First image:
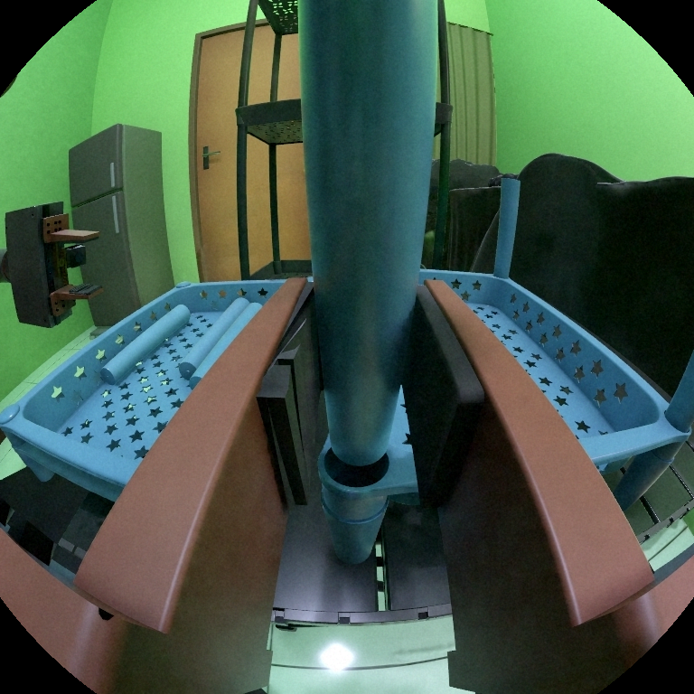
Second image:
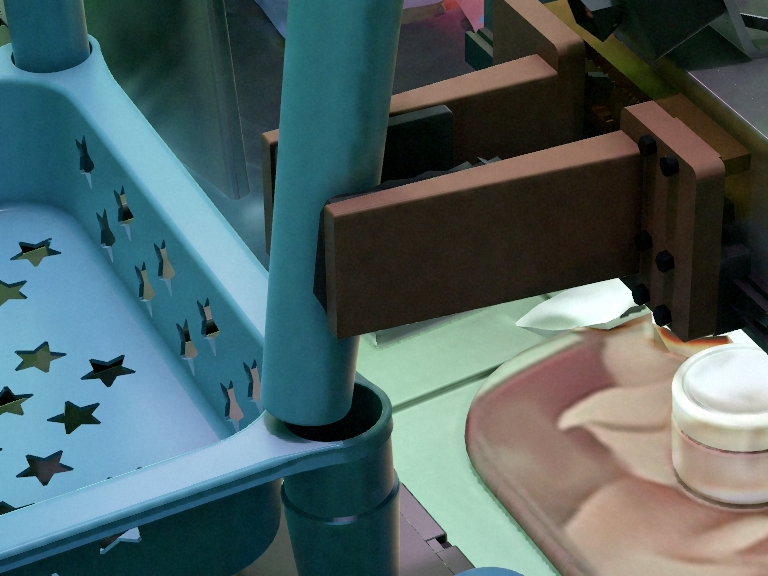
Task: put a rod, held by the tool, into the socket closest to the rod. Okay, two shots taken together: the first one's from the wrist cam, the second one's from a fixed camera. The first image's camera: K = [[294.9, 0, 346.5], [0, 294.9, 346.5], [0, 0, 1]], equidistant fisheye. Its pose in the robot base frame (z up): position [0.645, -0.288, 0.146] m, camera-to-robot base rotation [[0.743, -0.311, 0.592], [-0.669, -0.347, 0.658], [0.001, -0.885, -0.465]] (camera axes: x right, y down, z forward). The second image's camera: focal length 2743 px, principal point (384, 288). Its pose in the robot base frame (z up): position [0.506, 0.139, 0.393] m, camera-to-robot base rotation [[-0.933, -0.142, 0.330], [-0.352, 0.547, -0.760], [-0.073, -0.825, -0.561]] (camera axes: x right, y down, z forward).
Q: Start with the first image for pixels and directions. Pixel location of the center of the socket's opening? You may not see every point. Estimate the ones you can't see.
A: (356, 460)
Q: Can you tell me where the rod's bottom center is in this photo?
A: (359, 442)
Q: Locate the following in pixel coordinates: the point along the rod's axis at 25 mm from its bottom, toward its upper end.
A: (361, 387)
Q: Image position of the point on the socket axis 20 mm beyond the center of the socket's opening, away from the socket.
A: (358, 410)
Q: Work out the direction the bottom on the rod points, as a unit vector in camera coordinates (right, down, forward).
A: [0.01, 0.78, 0.62]
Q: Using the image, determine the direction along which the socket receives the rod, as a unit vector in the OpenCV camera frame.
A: [0.00, 0.89, 0.47]
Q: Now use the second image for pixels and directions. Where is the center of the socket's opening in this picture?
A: (332, 410)
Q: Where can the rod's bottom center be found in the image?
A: (305, 405)
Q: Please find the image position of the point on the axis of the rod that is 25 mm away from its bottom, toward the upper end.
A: (316, 292)
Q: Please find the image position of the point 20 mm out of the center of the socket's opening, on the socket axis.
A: (323, 325)
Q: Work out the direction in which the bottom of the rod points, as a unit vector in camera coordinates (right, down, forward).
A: [-0.10, 0.87, 0.49]
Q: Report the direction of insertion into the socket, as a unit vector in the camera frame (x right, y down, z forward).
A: [0.07, 0.82, 0.56]
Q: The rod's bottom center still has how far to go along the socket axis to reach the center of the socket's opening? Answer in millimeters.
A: 2.7 mm
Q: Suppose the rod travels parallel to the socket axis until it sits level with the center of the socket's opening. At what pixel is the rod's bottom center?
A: (306, 416)
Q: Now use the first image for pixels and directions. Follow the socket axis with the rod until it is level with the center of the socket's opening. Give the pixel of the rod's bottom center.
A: (359, 448)
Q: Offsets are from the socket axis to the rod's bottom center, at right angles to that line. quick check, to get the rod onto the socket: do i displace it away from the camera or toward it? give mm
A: toward the camera, 5.1 mm
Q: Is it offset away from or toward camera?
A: Away
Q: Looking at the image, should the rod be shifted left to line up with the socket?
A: Yes
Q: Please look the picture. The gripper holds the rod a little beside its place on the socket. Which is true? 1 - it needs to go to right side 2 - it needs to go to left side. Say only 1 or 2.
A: 2
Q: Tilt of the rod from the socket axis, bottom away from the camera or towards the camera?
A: away
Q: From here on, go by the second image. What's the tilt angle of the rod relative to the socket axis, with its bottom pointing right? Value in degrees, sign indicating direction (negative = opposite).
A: -10
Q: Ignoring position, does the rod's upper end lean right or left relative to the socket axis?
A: right
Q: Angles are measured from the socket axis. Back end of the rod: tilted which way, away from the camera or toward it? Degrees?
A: Away from the camera, 4°
